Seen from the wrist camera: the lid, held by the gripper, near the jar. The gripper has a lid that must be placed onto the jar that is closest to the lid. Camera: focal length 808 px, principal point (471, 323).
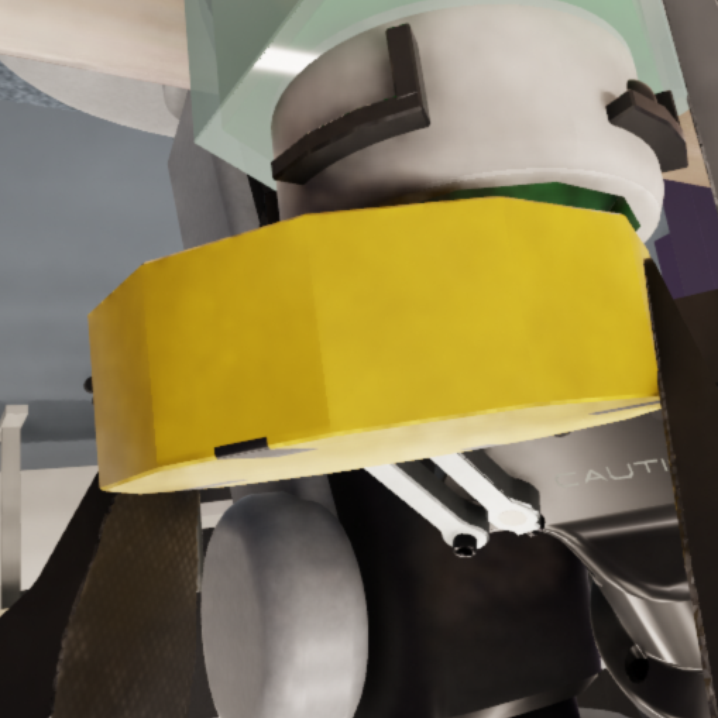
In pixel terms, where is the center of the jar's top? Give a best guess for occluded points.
(479, 257)
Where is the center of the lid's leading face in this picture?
(382, 297)
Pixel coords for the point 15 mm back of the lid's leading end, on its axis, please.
(400, 423)
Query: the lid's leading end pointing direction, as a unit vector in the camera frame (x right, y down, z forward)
[-0.16, -0.97, 0.20]
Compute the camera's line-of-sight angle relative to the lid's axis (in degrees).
76 degrees
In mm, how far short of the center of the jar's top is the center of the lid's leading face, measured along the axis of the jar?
3.5 mm
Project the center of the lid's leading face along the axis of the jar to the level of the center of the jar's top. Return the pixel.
(378, 270)
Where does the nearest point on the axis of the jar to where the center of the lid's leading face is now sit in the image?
(484, 284)
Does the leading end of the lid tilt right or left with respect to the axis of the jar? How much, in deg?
0 degrees
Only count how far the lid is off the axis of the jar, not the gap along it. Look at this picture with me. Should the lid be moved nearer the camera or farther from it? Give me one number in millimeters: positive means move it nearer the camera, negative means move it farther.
-0.8 mm
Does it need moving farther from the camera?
Yes.
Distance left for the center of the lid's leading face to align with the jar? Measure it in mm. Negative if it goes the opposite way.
-12.2
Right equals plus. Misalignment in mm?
-12.2 mm
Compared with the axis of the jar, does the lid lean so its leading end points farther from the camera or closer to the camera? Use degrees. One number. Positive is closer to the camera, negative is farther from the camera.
5
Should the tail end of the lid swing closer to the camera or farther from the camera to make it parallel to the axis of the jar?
Closer
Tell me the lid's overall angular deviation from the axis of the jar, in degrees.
5 degrees
